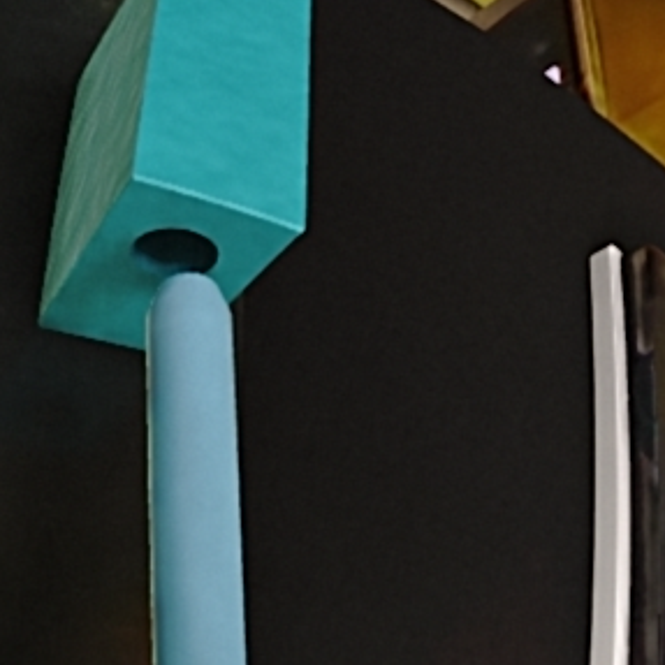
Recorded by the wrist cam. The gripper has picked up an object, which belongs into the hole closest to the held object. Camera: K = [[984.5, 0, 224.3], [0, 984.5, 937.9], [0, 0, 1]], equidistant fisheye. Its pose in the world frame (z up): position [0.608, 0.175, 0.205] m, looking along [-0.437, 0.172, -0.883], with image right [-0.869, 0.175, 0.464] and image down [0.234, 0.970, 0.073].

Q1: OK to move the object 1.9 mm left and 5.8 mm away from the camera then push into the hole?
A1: No. Swing the object's tail end 5 deg left and 6 deg away from the camera, pivoting on its leading end. Then make that move, and slide it straight in.
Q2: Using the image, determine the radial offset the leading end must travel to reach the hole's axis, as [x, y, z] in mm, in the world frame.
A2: [-0.4, 0.1, -6.1]
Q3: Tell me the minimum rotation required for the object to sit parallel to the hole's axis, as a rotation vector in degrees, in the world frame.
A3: [-7, 2, -2]
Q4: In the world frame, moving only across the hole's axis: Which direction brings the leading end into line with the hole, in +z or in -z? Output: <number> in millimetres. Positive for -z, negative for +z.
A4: 6.1
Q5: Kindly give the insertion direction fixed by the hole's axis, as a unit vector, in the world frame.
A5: [-0.25, -0.97, 0.00]
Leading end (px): (187, 292)
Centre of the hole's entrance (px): (174, 253)
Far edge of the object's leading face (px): (186, 313)
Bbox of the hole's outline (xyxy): [130, 228, 218, 277]
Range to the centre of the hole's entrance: 12.7 cm
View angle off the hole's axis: 54 deg
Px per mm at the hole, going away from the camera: 4.6
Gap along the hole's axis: 9.8 mm
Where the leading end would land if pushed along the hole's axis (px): (193, 227)
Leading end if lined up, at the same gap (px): (168, 317)
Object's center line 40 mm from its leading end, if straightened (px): (163, 625)
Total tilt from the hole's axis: 8 deg
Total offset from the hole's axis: 6.1 mm
